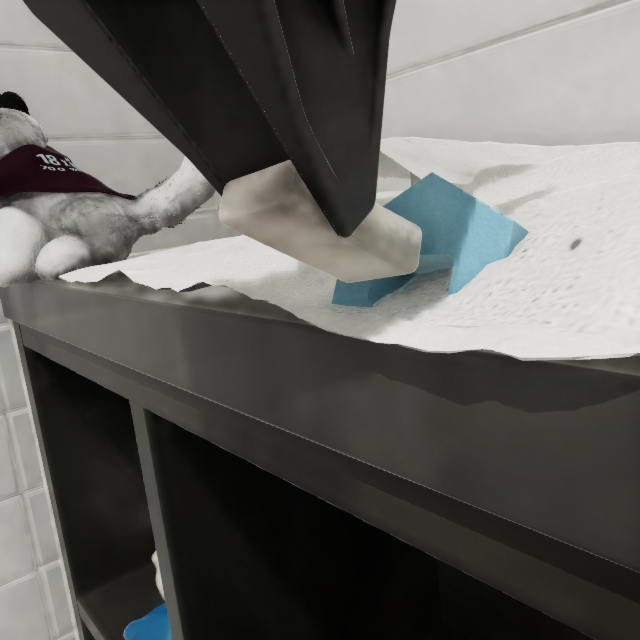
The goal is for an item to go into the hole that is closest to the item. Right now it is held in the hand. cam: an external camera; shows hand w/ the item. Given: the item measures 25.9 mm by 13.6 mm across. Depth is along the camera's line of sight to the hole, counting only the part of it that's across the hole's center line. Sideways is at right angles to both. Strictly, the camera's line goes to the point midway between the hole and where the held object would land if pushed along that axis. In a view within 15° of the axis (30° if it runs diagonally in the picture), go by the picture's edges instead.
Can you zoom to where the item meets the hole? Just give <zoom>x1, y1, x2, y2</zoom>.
<zoom>220, 90, 540, 410</zoom>
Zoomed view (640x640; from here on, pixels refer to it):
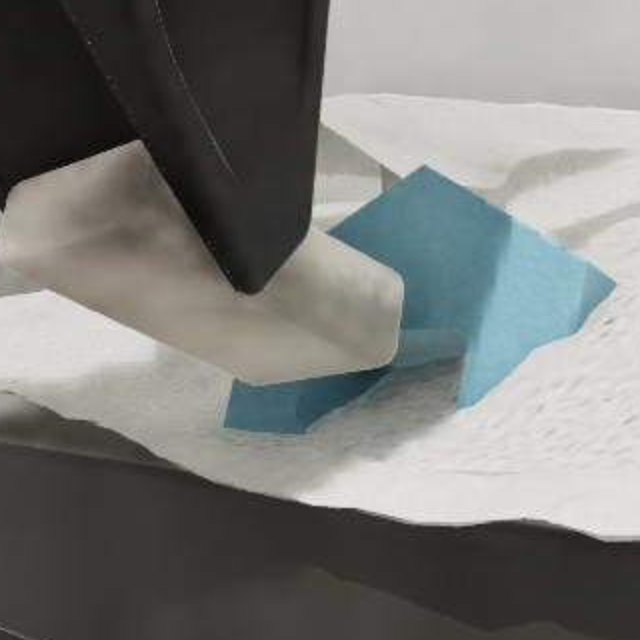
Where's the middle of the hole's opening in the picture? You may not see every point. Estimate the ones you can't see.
(376, 382)
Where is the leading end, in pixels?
(332, 334)
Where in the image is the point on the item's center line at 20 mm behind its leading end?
(234, 284)
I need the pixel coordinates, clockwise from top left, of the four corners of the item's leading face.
(268, 305), (411, 276), (403, 368), (258, 388)
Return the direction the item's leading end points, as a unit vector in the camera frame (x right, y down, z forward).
[0.68, 0.24, 0.69]
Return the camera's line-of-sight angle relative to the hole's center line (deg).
40
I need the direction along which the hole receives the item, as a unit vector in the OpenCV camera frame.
[0.68, 0.24, 0.69]
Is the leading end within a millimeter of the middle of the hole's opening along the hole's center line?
No
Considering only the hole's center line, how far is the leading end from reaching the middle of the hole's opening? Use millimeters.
11.6 mm
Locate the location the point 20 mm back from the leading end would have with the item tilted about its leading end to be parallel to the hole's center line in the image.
(234, 283)
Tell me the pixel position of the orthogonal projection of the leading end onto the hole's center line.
(327, 358)
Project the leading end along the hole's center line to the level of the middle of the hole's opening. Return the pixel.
(381, 360)
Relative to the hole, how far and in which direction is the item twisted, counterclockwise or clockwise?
It's twisted 7° counterclockwise.
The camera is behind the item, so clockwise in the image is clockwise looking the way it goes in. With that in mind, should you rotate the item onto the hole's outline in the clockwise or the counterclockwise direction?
Rotate it in the clockwise direction.
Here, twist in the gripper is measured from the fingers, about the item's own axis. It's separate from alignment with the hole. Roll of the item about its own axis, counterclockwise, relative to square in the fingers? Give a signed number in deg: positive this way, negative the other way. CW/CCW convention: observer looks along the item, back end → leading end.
7
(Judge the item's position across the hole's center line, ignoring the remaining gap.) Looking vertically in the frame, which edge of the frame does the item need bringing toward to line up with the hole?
The bottom edge
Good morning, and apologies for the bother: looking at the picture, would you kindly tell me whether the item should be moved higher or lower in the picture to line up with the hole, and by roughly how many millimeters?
Lower, by 3.1 mm
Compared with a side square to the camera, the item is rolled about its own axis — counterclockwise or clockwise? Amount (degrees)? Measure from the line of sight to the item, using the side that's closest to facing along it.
29° counterclockwise
